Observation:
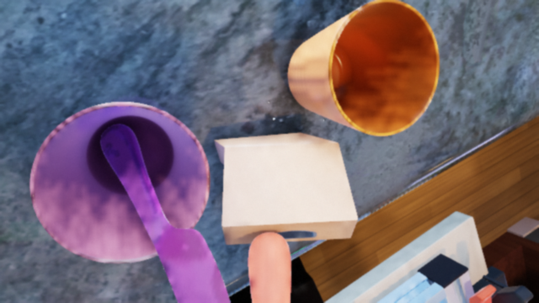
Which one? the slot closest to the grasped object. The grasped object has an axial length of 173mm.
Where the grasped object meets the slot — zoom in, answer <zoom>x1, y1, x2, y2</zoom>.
<zoom>180, 153, 330, 303</zoom>
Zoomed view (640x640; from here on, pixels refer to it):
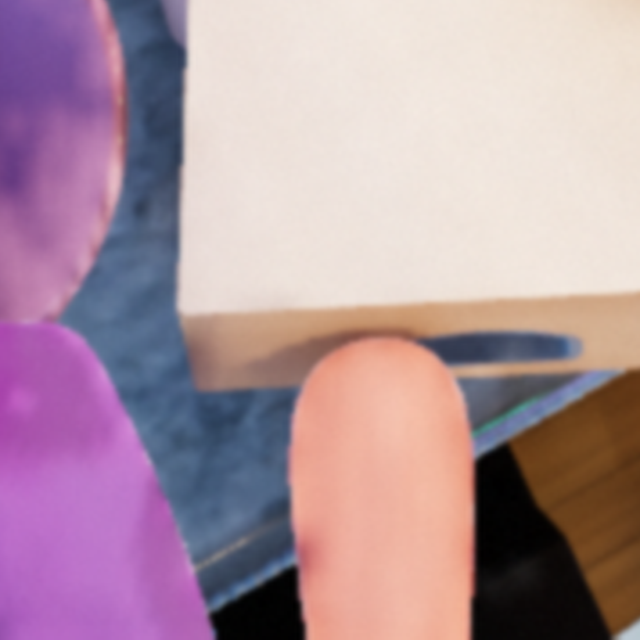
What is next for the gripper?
Swing the grasped object's rear end 3 degrees away from the camera, pivoting on its leading end. Shift the grasped object 13 mm right and 6 mm away from the camera. Then guide it straight in.
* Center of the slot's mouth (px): (481, 348)
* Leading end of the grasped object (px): (379, 346)
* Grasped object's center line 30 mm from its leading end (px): (390, 575)
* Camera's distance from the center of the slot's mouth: 20.2 cm
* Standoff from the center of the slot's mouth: 1 mm
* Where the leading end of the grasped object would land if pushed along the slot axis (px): (379, 336)
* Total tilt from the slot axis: 3 degrees
